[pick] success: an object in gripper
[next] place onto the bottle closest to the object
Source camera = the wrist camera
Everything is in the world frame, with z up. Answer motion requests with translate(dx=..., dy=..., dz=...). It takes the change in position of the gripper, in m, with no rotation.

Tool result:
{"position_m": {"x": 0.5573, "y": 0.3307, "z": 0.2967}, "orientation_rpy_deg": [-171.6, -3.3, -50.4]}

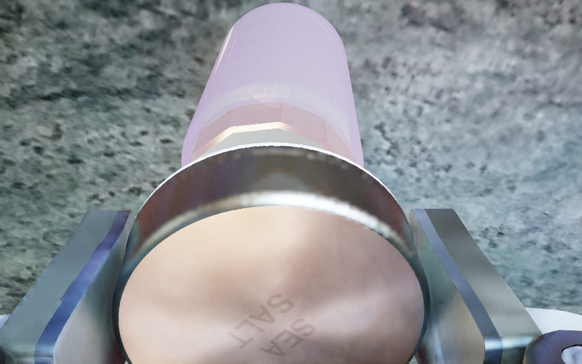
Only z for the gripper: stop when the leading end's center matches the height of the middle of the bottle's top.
translate(dx=0.0000, dy=0.0000, dz=-0.0321)
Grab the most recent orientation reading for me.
[-171.6, -3.3, -50.4]
